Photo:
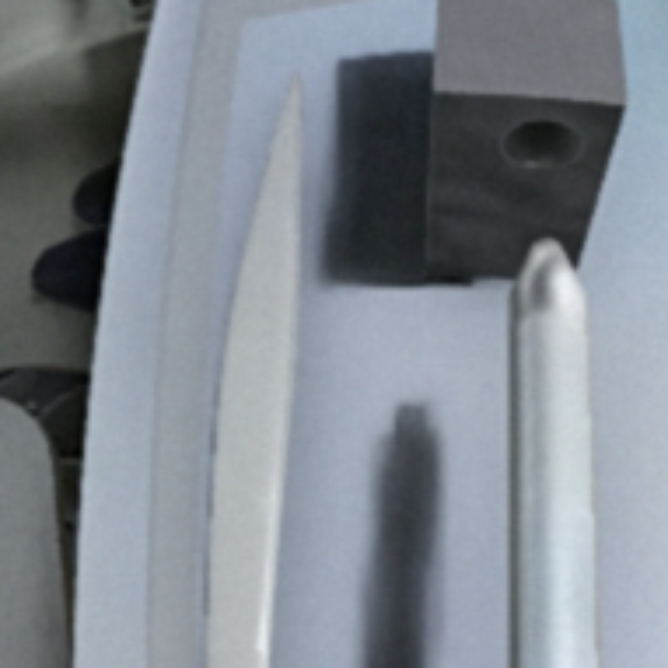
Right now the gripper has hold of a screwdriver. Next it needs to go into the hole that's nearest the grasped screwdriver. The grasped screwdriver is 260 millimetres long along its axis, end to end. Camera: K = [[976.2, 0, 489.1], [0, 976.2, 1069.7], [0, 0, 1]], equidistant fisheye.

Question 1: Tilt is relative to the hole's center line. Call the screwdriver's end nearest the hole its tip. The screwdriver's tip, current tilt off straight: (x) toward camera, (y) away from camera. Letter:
y

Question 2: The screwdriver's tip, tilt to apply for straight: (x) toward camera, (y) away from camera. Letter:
x

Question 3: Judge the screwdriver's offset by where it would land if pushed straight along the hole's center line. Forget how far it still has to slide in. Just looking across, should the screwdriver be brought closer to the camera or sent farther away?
farther away

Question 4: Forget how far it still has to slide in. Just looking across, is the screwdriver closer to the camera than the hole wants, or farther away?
closer
